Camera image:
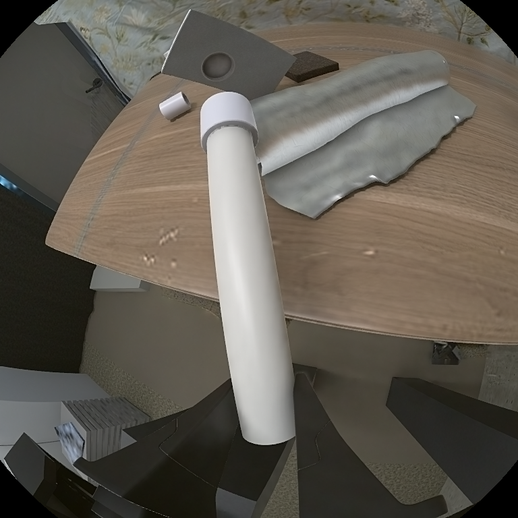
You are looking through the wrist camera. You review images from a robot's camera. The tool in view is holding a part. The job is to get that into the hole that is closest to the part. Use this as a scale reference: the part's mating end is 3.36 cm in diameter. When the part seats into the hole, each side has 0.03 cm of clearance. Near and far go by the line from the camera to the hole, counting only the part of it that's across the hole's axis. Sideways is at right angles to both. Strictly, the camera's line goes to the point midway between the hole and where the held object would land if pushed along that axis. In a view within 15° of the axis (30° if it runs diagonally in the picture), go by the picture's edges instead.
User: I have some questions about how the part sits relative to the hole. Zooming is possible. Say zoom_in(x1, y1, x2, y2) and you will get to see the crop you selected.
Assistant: zoom_in(80, 0, 390, 310)
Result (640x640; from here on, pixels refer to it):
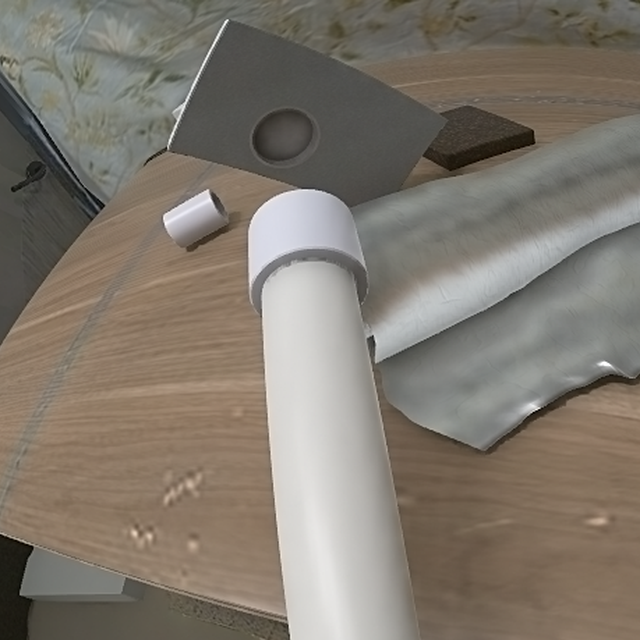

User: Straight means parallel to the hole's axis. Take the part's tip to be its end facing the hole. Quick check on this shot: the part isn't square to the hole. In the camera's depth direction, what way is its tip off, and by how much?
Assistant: Toward the camera, 7°

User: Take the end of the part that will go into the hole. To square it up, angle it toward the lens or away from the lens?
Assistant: Away from the lens

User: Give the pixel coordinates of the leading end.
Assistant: (301, 230)

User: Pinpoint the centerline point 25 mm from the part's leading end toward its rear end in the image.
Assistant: (307, 280)

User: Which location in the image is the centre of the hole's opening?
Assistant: (285, 137)

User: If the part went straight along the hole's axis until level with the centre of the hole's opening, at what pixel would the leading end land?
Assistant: (256, 146)

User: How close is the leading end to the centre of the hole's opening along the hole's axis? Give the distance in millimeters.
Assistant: Hard to tell from this far: roughly 110 to 138 mm. A closer look would settle it.

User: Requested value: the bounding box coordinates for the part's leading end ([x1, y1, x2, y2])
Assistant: [248, 188, 354, 267]
